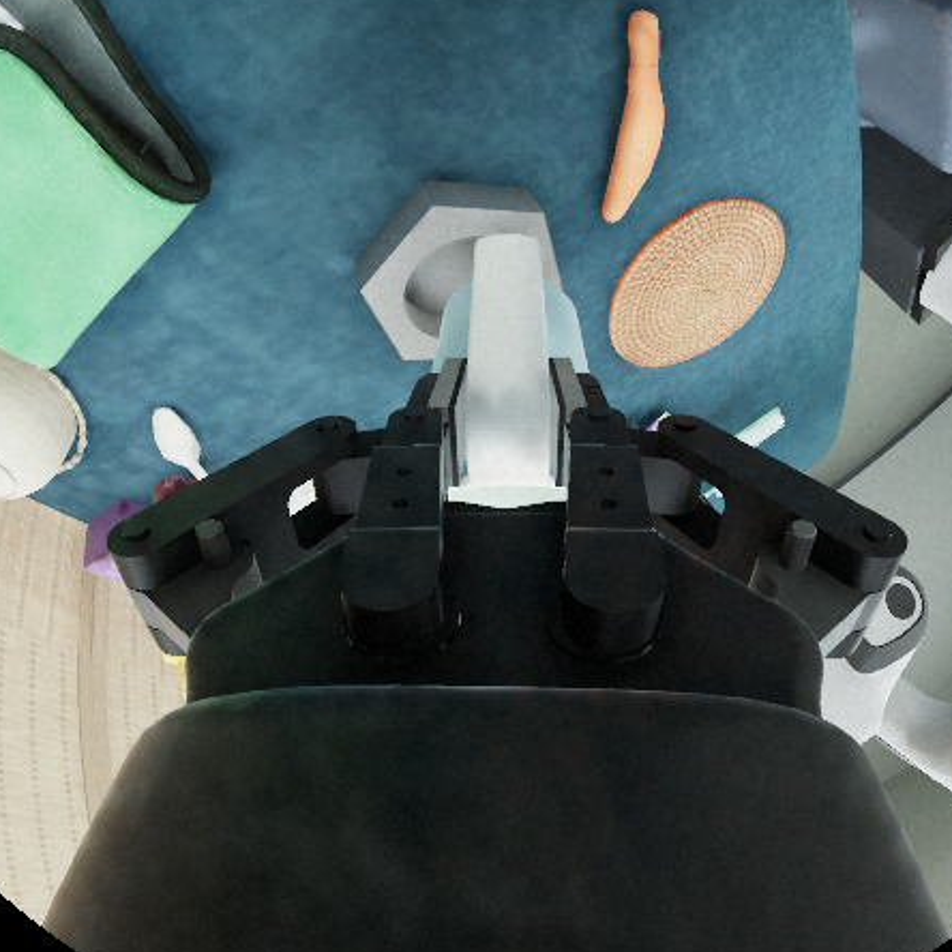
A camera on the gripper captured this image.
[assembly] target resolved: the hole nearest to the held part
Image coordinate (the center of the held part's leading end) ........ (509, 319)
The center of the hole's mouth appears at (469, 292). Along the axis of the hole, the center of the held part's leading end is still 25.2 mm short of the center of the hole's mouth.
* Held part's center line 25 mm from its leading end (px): (509, 359)
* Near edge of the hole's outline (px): (446, 243)
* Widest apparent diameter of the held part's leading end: 131 px
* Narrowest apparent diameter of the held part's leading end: 88 px
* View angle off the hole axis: 42.4°

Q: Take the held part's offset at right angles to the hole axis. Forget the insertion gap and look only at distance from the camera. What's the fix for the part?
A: Move it toward the camera.

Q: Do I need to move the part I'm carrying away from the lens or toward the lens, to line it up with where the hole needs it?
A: I need to move it toward the lens.
